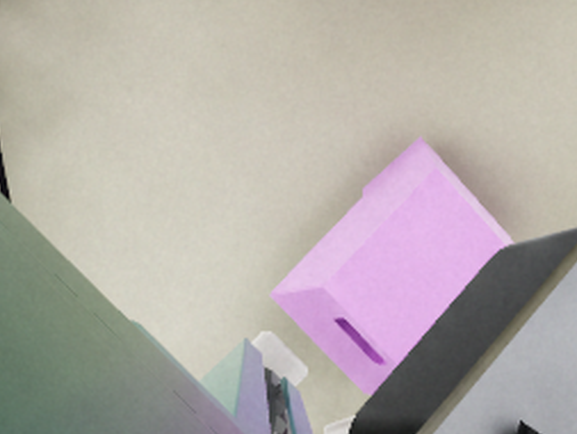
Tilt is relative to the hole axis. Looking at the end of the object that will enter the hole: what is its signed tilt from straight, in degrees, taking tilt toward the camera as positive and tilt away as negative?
4°
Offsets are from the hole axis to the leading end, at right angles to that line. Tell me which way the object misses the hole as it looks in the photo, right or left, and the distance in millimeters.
Left, 8.2 millimeters
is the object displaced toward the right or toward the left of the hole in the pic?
toward the left
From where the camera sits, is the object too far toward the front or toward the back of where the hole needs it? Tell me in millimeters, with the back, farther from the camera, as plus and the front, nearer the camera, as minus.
+9.7 mm
